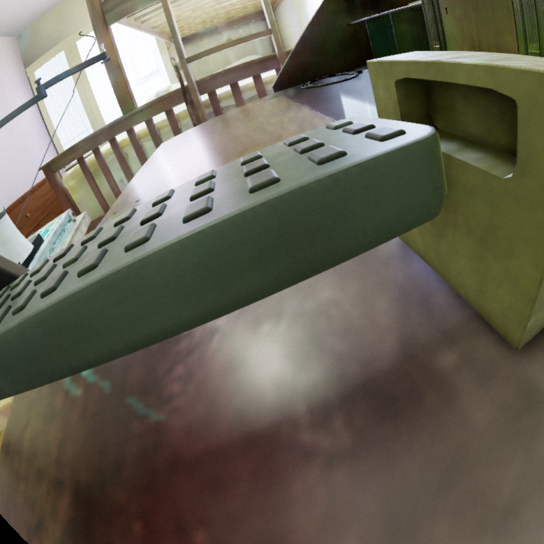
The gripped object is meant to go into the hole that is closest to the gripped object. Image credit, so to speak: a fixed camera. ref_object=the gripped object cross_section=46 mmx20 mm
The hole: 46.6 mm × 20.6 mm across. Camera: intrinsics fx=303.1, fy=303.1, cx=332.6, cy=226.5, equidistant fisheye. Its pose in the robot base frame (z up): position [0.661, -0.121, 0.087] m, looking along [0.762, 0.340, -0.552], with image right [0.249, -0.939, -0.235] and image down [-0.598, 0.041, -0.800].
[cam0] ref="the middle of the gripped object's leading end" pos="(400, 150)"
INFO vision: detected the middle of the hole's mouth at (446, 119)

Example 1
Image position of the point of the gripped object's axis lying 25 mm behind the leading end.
(312, 184)
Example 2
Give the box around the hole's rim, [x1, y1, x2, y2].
[393, 76, 516, 184]
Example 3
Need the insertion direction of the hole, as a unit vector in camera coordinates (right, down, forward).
[0.90, -0.39, 0.18]
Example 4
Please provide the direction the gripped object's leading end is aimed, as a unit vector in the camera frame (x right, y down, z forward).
[0.90, -0.40, 0.18]
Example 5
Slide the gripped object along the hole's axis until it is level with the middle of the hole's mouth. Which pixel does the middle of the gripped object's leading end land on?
(439, 136)
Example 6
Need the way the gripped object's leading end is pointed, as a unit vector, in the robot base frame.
[0.60, -0.80, 0.01]
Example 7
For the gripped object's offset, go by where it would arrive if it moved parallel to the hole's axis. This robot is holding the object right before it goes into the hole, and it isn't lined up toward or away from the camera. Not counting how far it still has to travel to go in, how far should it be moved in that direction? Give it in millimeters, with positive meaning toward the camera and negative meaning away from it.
+6 mm
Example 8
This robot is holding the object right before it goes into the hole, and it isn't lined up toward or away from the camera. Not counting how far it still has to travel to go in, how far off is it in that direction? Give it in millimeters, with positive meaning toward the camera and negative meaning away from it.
-6 mm
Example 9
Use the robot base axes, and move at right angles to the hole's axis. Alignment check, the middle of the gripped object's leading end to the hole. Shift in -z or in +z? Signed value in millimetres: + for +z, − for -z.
6
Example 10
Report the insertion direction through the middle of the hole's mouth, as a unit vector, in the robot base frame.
[0.60, -0.80, 0.00]
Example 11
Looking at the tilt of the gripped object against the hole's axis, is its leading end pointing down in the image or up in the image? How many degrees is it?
Up, 0.4°
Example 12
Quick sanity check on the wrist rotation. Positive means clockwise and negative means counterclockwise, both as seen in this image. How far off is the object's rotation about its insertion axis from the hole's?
-5.7°
